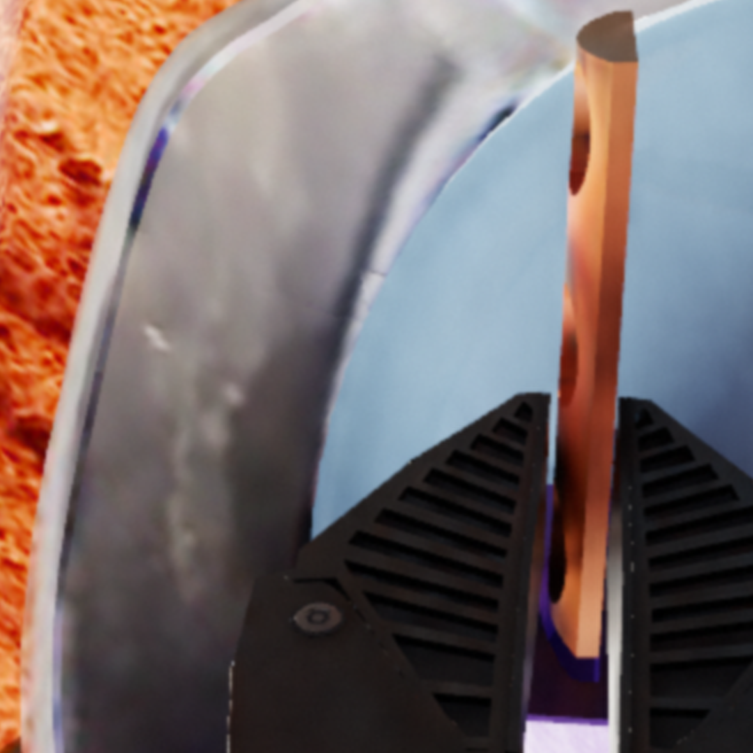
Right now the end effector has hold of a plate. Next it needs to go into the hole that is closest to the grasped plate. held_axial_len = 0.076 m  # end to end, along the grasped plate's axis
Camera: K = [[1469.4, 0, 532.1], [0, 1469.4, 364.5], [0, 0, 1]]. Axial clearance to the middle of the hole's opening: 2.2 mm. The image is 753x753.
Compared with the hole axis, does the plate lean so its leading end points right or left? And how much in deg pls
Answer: right, 1°
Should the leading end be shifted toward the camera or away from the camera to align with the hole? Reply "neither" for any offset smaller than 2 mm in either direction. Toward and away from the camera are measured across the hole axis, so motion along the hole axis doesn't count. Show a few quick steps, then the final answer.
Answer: Leading end at [573, 588], hole at [570, 589]
Gap along the axis ≈ 2.2 mm
Pushed straight in, it lands at [572, 601]
Its miss has a component of 11.5 px toward the camera
Scale that way ≈ 4.67 px/mm
Offset = 11.5 / 4.67 = 2.5 mm
=> away
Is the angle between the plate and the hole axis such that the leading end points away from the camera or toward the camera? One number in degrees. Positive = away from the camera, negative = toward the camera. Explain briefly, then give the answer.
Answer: If it were straight, the plate would be seen about 50° from end-on
It's seen about 60° from end-on
Its back end leans 60 - 50 = 10° away from the camera, so its leading end points toward the camera
=> -10
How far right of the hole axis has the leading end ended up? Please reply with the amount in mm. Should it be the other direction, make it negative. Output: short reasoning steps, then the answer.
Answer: Leading end at [573, 588], hole at [570, 589]
Gap along the axis ≈ 2.2 mm
Pushed straight in, it lands at [572, 601]
Its miss has a component of 3.0 px right
Scale that way ≈ 7.18 px/mm
Offset = 3.0 / 7.18 = 0.4 mm
=> 0.4
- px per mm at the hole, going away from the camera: 4.6
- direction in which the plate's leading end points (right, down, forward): [-0.03, 0.93, 0.36]
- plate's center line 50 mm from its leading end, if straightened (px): [593, 266]
